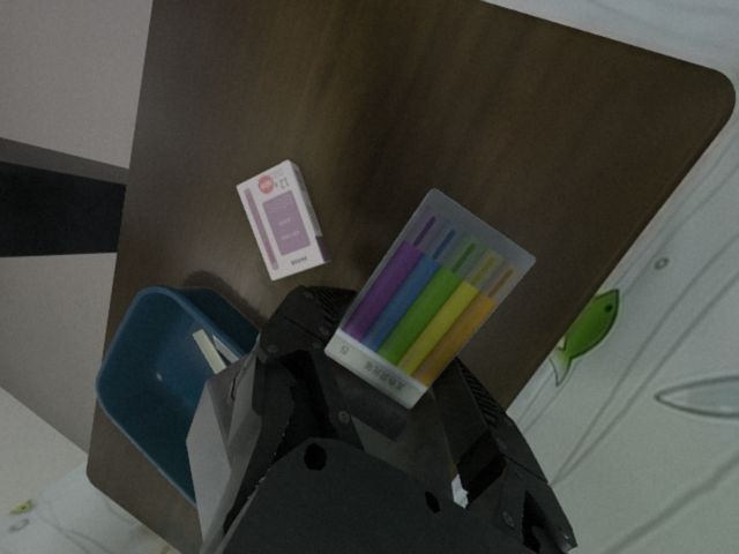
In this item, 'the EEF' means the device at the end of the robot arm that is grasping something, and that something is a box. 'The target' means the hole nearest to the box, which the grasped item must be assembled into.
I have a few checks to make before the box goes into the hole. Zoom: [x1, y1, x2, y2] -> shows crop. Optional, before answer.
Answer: [170, 110, 590, 530]
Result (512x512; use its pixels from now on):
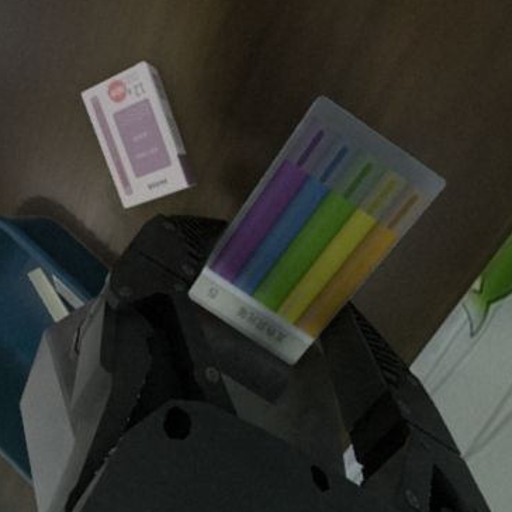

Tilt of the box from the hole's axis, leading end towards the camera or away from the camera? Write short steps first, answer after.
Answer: If it were straight, the box would be seen about 54° from end-on
It's seen about 59° from end-on
Its back end leans 59 - 54 = 5° away from the camera, so its leading end points towards the camera
Answer: towards

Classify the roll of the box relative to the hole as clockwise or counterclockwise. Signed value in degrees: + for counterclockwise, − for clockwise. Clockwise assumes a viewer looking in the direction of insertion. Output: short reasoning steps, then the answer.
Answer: Across its leading end, its midline runs from (187, 289) to (291, 358)
Matched to the hole, that would run from (189, 286) to (291, 363)
So it's rolled about 7° counterclockwise
Answer: 7

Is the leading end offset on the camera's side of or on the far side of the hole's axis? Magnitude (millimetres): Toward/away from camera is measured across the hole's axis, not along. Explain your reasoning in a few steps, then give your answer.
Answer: Leading end at (239, 324), hole at (219, 351)
Gap along the axis ≈ 5.5 mm
Pushed straight in, it lands at (235, 330)
Its miss has a component of 26.6 px away from the camera
Scale that way ≈ 1.18 px/mm
Offset = 26.6 / 1.18 = 22.5 mm
Answer: far side, 22.5 mm

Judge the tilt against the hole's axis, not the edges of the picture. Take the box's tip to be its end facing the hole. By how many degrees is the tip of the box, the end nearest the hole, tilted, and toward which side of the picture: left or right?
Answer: 7° to the left

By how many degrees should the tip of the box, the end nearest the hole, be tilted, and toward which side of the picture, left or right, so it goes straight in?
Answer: 7° to the right

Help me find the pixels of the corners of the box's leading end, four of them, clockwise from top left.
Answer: (190, 283), (289, 349), (292, 367), (183, 295)

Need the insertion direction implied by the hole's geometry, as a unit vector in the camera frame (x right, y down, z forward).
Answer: [-0.44, 0.87, 0.24]

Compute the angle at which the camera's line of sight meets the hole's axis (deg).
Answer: 48°

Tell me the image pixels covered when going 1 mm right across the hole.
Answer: 1.8

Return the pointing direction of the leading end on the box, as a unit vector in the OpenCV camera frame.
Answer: [-0.55, 0.81, 0.19]

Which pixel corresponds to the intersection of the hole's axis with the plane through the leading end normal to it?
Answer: (223, 344)

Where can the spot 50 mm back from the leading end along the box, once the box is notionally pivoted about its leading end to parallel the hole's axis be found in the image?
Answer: (276, 259)

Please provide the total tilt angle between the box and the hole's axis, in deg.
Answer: 8°
